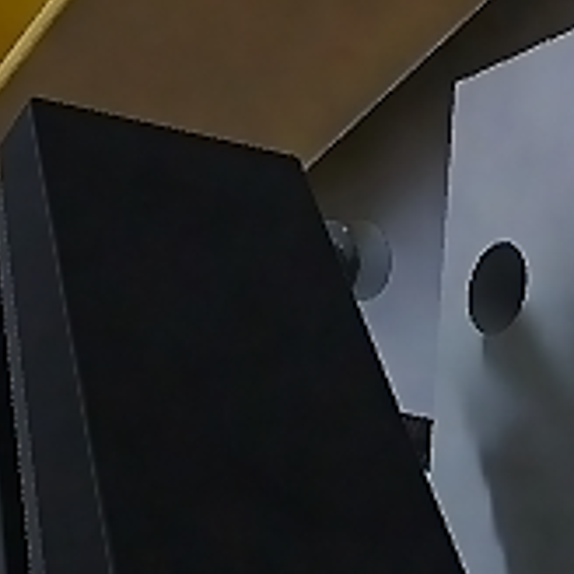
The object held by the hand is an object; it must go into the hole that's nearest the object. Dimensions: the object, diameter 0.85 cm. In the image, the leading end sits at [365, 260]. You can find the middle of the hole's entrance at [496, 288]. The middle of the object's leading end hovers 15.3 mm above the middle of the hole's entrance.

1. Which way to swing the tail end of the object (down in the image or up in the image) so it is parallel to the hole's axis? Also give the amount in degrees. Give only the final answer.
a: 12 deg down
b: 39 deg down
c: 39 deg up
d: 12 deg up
d
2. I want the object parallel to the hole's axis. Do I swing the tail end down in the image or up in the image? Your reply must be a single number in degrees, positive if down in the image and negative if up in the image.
-12
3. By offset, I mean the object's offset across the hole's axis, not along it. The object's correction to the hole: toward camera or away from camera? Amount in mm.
Toward camera, 3.9 mm.
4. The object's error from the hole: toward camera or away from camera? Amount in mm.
Away from camera, 3.9 mm.
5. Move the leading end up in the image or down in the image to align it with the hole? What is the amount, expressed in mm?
up, 1.0 mm
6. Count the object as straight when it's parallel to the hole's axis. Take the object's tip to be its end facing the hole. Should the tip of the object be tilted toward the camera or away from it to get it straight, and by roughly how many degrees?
Toward the camera, 15°
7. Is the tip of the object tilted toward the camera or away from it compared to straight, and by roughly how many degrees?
Away from the camera, 15°
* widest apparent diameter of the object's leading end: 81 px
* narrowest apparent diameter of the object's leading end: 56 px
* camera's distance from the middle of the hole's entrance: 14.4 cm
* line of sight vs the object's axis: 44 deg
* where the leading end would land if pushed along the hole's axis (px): [474, 291]
